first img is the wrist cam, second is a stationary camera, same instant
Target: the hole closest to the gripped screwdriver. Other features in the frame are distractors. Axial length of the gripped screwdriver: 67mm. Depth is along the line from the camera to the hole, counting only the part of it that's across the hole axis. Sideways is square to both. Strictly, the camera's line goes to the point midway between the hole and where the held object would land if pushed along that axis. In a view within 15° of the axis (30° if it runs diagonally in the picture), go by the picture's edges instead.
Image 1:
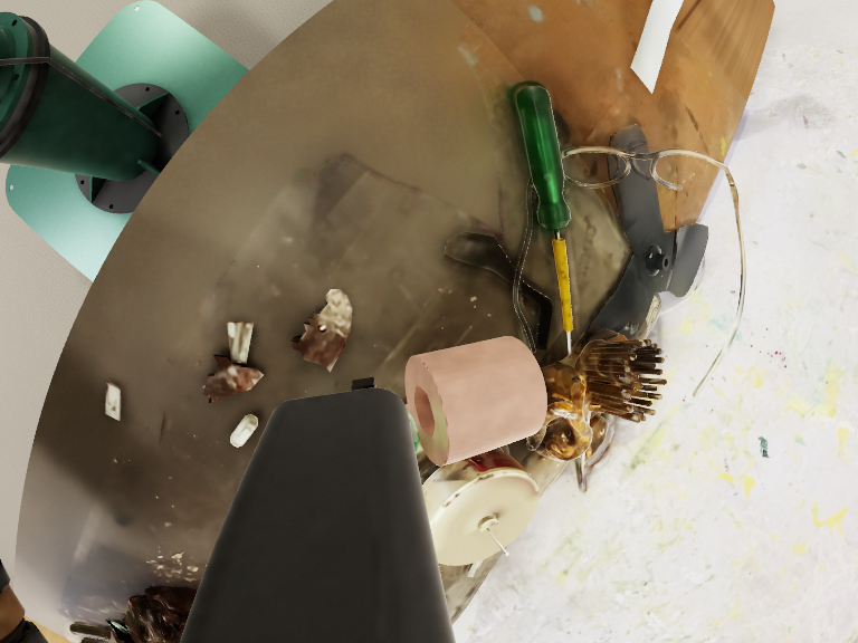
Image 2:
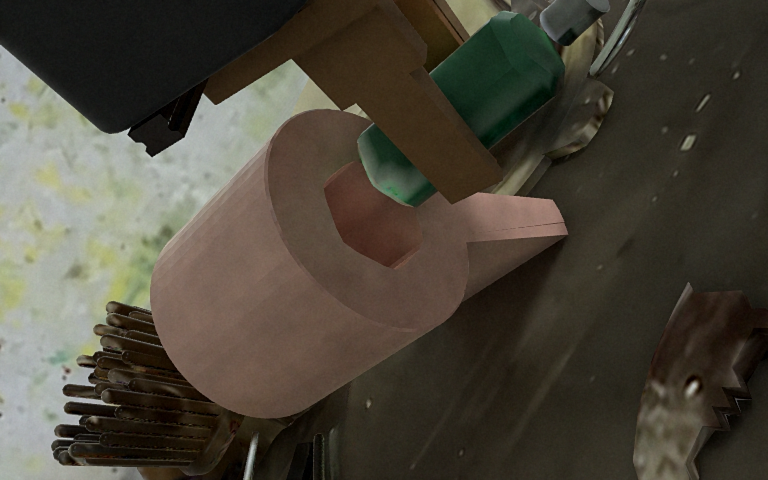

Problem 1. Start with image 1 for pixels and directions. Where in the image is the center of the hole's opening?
(424, 411)
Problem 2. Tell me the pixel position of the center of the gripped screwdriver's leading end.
(415, 429)
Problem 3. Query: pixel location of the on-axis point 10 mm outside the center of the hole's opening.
(406, 416)
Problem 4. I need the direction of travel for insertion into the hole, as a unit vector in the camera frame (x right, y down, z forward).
[0.92, -0.16, 0.35]
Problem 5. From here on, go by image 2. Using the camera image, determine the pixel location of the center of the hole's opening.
(375, 213)
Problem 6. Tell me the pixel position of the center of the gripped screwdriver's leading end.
(387, 172)
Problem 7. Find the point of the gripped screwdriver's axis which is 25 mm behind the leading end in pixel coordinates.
(457, 112)
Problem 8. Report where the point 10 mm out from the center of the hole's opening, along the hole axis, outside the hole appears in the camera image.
(400, 193)
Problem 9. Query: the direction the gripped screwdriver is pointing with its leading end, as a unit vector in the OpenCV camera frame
[-0.64, 0.51, 0.57]
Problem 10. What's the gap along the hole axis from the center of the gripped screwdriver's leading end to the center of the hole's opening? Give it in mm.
6 mm
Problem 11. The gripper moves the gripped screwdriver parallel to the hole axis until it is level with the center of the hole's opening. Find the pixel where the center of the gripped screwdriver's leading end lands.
(372, 185)
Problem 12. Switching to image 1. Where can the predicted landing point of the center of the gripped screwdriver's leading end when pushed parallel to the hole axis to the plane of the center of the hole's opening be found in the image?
(426, 426)
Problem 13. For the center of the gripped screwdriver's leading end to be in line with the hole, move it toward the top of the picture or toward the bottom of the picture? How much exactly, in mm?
Up, 8 mm
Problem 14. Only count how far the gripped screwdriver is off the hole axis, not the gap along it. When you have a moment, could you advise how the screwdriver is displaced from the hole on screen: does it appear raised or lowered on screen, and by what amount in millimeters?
Lowered, 8 mm
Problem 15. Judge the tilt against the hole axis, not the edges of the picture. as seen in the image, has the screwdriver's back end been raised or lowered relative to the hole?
it's been lowered.
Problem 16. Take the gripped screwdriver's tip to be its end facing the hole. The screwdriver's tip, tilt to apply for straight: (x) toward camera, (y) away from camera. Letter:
y
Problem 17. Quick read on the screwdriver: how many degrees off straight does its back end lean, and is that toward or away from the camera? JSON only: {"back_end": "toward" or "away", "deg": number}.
{"back_end": "away", "deg": 4.3}
